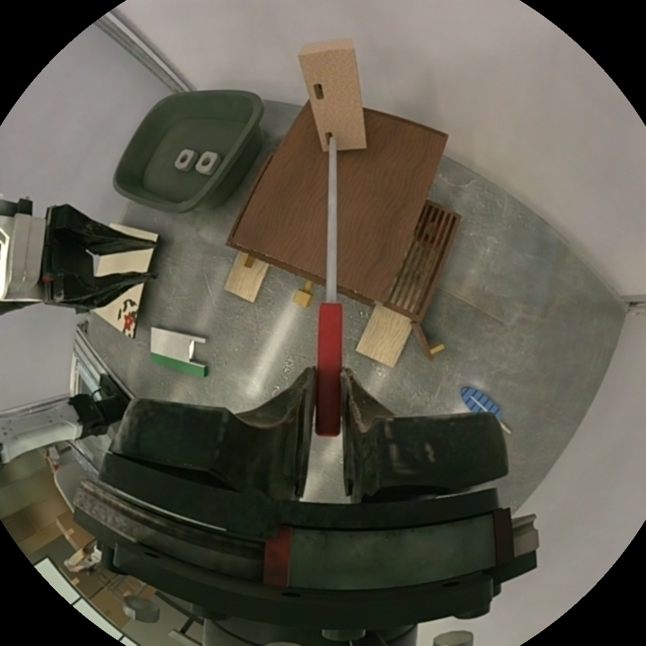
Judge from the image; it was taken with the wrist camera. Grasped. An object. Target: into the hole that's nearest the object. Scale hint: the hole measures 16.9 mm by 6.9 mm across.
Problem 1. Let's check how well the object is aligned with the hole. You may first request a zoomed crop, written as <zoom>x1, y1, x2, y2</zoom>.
<zoom>280, 100, 380, 200</zoom>
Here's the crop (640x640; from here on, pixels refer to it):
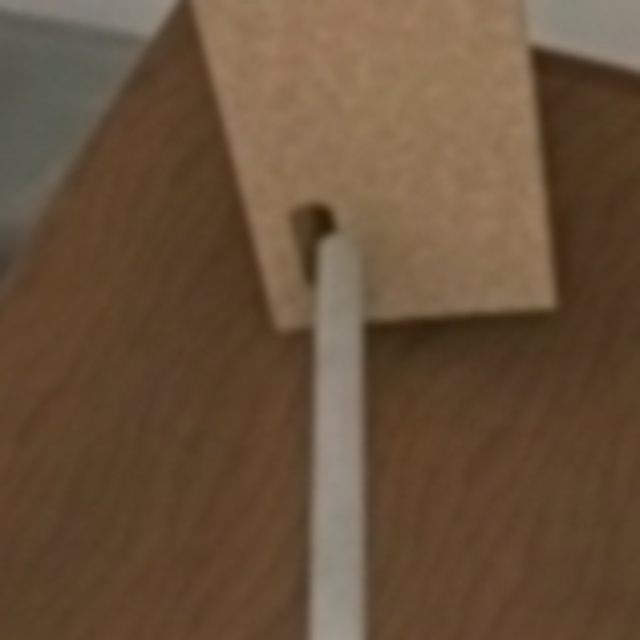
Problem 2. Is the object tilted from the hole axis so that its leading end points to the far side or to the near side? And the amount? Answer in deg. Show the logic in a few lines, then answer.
Leading end at (340,275)
50 mm back along its center line: (338,484)
If it were straight, that would be at (328,476)
The difference has a component of 7.5 px to the far side
At about 5.63 px/mm, that's 7.5 / 5.63 = 1.3 mm
Its back end leans asin(1.3 / 50) = 1° that way, so its leading end points to the near side
So: Near side, 1 degree
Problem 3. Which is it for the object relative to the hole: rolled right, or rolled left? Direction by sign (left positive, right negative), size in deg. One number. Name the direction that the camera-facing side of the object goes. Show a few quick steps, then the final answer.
Across its leading end, its midline runs from (319,275) to (360,275)
Matched to the hole, that would run from (320,278) to (360,273)
So it's rolled about 9° right
So: -9
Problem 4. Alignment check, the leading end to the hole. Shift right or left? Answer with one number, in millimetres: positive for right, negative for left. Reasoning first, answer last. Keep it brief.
Leading end at (340,275), hole at (318,246)
Gap along the axis ≈ 12.1 mm
Pushed straight in, it lands at (342,236)
Its miss has a component of 23.4 px right
Scale that way ≈ 6.55 px/mm
Offset = 23.4 / 6.55 = 3.6 mm
So: -3.6
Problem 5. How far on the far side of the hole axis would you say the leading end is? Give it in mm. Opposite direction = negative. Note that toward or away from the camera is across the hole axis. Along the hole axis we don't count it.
-2.4
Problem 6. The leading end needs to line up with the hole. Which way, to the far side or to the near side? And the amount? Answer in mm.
Far side, 2.4 mm
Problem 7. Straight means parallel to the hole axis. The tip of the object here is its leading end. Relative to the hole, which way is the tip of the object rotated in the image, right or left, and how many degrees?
Left, 2 degrees
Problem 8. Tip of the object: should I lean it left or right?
Right.
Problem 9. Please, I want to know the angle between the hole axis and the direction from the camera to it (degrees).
32 degrees
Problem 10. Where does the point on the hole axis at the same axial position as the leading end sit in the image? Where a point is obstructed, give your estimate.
(315,286)
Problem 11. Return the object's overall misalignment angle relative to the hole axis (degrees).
2 degrees
